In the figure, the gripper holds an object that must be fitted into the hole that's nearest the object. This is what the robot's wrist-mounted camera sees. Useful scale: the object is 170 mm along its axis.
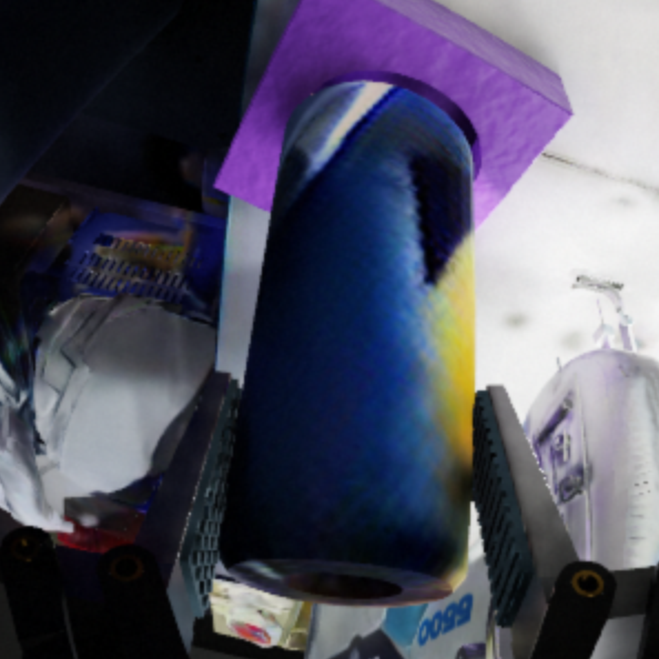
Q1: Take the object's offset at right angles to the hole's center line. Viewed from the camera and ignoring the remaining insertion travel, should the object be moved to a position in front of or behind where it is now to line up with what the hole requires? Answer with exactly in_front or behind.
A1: behind
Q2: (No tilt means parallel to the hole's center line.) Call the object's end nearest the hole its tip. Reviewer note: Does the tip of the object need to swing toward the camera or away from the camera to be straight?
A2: The tip needs to swing 3° away from the camera.
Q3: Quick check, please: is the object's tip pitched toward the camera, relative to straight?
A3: Yes
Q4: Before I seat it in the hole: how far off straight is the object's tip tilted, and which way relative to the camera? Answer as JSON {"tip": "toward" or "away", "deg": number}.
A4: {"tip": "toward", "deg": 3}
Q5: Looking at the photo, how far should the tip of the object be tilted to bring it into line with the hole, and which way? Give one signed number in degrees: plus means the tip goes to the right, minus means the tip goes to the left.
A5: 5°
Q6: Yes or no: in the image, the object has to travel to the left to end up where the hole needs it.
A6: No
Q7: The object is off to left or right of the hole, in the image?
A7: Left
